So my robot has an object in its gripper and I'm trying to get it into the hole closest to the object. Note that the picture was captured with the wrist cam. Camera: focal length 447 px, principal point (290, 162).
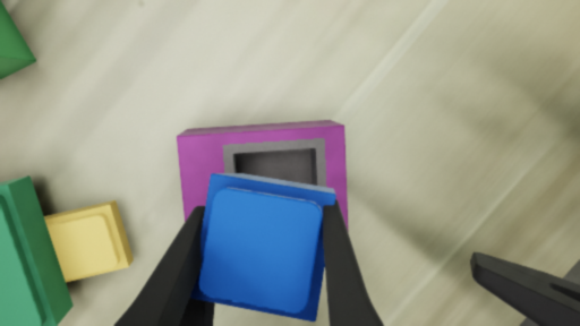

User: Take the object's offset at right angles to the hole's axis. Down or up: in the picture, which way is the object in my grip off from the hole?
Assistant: down
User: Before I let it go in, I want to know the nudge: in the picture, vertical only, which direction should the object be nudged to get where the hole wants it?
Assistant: Up
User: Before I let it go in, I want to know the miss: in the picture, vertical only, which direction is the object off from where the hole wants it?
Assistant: Down
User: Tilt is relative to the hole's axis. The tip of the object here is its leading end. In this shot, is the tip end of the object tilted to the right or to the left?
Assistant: It's tilted to the right.
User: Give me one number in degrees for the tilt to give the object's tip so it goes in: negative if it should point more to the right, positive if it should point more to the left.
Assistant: +10°
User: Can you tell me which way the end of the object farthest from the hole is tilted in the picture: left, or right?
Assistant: Left
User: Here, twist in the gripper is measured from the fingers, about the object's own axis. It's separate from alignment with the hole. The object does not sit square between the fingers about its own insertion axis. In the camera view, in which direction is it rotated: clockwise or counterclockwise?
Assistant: Clockwise
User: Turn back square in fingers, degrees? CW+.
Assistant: -11°
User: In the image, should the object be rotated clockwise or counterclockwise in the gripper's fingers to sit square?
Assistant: counterclockwise
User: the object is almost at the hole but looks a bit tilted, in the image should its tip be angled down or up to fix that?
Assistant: its tip should be angled up.
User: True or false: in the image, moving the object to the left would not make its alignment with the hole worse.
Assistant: False
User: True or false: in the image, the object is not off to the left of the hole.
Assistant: False
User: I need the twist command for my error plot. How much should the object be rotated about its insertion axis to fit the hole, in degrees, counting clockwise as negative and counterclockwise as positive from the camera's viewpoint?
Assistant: 12°
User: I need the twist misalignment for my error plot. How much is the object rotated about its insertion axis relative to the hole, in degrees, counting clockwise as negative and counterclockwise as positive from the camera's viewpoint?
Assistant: -12°
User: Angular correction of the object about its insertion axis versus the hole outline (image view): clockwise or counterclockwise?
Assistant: counterclockwise
